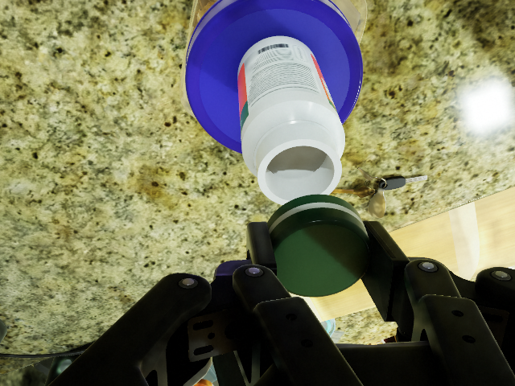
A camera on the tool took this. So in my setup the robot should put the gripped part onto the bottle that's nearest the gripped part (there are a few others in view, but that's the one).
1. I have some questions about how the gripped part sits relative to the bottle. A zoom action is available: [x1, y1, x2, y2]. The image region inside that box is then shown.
[220, 100, 430, 310]
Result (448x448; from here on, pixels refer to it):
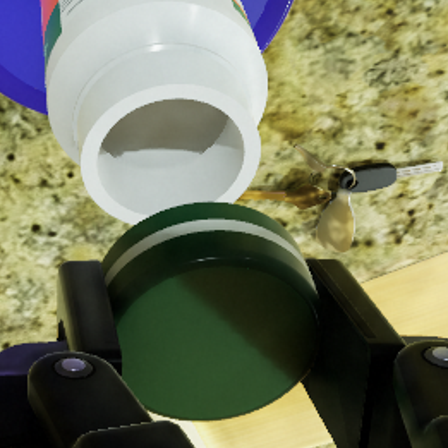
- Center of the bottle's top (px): (170, 160)

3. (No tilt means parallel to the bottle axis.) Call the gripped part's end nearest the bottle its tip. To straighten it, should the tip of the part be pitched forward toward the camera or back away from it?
The tip should be pitched forward toward the camera.

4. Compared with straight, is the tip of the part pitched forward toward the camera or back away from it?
The tip is pitched back away from the camera.

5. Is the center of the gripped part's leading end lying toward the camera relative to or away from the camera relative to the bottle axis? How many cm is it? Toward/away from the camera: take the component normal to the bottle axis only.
Away, 0.17 cm

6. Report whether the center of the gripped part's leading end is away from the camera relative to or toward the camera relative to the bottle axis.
Away
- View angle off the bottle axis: 38°
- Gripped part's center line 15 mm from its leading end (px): (213, 346)
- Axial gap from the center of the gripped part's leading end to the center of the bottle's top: 3.61 cm
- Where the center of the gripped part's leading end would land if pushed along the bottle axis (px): (172, 166)
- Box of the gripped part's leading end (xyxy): [94, 201, 306, 366]
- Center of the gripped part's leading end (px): (199, 289)
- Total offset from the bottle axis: 0.17 cm
